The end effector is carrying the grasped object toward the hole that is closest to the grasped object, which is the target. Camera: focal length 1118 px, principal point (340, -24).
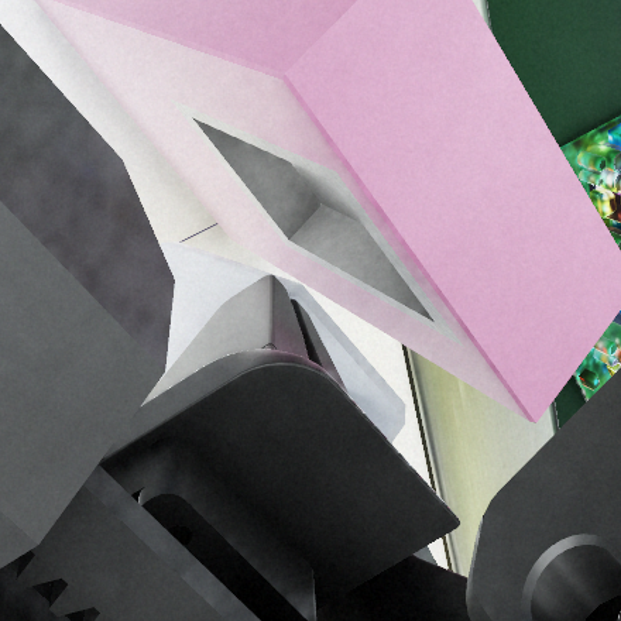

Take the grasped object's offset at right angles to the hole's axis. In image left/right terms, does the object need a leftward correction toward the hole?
Yes

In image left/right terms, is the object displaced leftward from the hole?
No

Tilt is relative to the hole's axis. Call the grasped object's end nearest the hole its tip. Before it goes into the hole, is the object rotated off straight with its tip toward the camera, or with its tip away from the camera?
It's rotated with its tip away from the camera.

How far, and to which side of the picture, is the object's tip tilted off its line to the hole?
2.6° to the left

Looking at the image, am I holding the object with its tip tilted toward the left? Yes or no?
Yes

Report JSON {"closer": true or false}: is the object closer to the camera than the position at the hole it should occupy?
{"closer": false}

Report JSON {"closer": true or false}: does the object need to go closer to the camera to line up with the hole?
{"closer": true}
